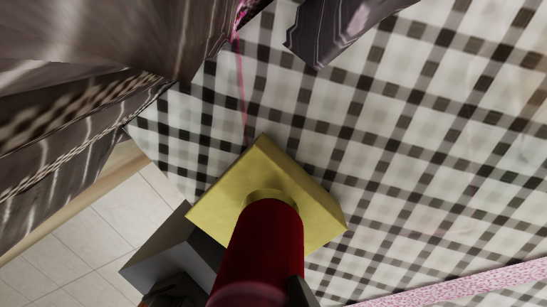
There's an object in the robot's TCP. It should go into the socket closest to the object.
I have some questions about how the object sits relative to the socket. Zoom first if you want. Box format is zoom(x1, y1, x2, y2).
zoom(170, 97, 380, 307)
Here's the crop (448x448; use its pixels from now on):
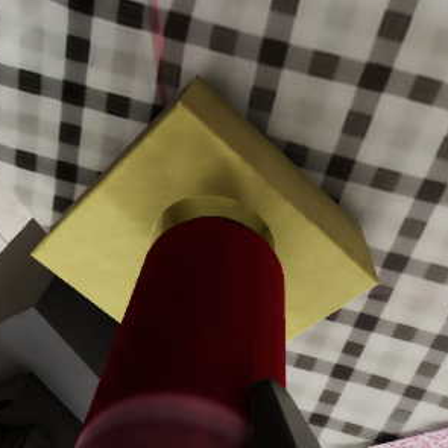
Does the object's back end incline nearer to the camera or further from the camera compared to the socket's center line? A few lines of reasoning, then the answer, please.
Leading end at [214, 270]
50 mm back along its center line: [194, 384]
If it were straight, that would be at [189, 405]
The difference has a component of 19.6 px nearer to the camera
At about 2.65 px/mm, that's 19.6 / 2.65 = 7.4 mm
Its back end leans asin(7.4 / 50) = 9° that way, so its leading end points further from the camera
=> nearer
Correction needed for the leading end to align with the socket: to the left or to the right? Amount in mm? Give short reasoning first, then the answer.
Leading end at [214, 270], socket at [211, 249]
Gap along the axis ≈ 13.8 mm
Pushed straight in, it lands at [218, 246]
Its miss has a component of 6.3 px to the right
Scale that way ≈ 2.5 px/mm
Offset = 6.3 / 2.5 = 2.5 mm
=> 2.5 mm left
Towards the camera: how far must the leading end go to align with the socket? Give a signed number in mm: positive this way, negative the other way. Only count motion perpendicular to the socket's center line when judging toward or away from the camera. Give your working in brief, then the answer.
Leading end at [214, 270], socket at [211, 249]
Gap along the axis ≈ 13.8 mm
Pushed straight in, it lands at [218, 246]
Its miss has a component of 4.8 px nearer to the camera
Scale that way ≈ 2.02 px/mm
Offset = 4.8 / 2.02 = 2.4 mm
=> -2.4
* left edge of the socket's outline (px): [150, 236]
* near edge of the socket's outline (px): [222, 196]
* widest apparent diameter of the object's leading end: 121 px
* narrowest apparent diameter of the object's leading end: 107 px
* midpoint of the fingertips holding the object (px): [178, 421]
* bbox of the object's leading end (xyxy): [154, 214, 275, 322]
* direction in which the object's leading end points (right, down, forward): [0.09, -0.22, 0.97]
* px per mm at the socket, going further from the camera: 2.0
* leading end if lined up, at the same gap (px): [206, 273]
